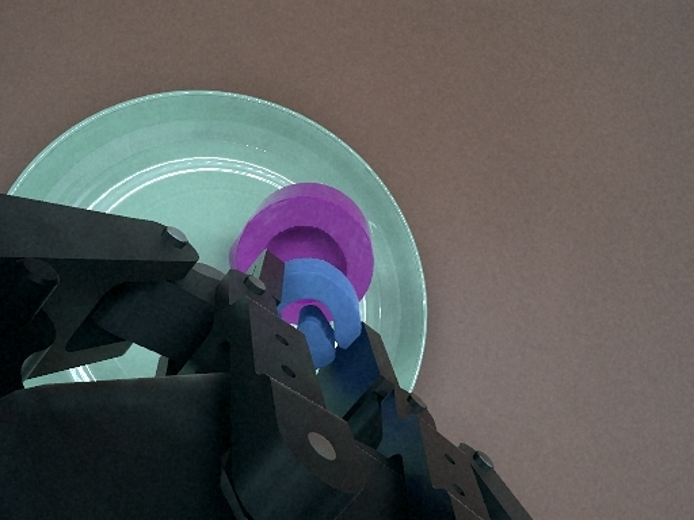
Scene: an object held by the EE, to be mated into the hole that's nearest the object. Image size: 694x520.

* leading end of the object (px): [307, 304]
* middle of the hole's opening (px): [305, 264]
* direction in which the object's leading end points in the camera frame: [-0.01, -0.34, 0.94]
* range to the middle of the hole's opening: 21.0 cm
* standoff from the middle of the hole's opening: 47 mm
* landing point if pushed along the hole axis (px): [314, 253]
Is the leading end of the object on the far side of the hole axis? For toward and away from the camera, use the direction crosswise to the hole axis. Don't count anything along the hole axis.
no
